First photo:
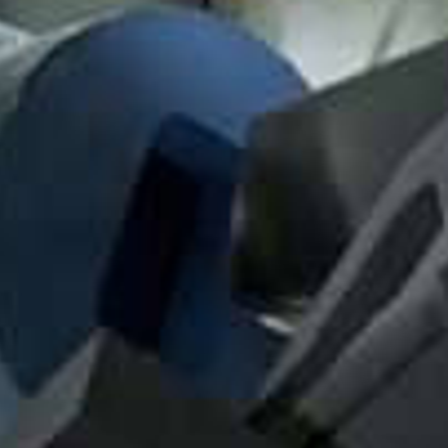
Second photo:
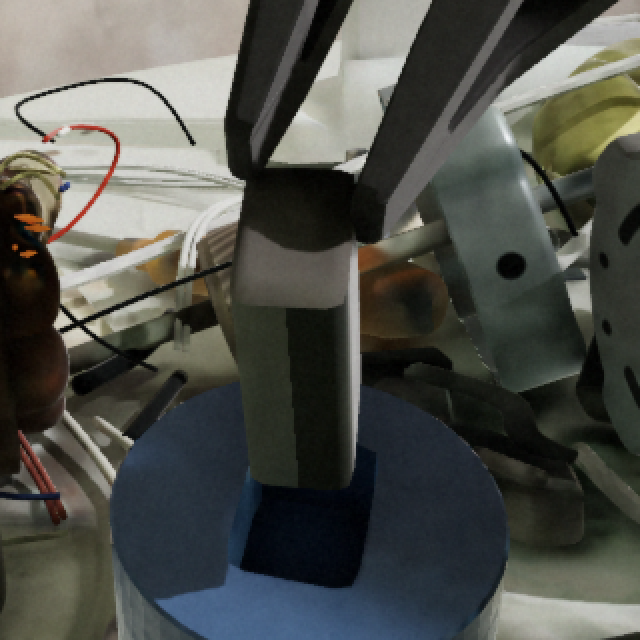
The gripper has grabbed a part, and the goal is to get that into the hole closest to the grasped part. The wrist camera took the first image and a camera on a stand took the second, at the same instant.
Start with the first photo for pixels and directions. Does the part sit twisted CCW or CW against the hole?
It sits twisted 5° CCW.
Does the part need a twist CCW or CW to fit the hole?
It needs a 5° twist CW.
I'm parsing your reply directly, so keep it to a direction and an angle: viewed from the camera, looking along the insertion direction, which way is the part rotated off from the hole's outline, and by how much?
counterclockwise 5°
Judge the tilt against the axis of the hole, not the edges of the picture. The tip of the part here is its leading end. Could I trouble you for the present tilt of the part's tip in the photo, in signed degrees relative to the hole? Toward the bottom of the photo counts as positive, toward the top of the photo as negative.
+7°
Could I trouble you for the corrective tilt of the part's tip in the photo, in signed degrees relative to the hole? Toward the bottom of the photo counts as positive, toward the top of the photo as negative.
-7°
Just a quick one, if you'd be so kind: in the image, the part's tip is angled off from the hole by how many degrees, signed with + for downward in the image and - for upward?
+7°
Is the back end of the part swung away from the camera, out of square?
Yes
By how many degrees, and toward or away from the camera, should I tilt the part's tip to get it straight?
7 degrees, away from the camera.
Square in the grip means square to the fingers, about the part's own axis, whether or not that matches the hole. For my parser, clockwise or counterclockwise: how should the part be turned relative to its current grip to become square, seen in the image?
clockwise
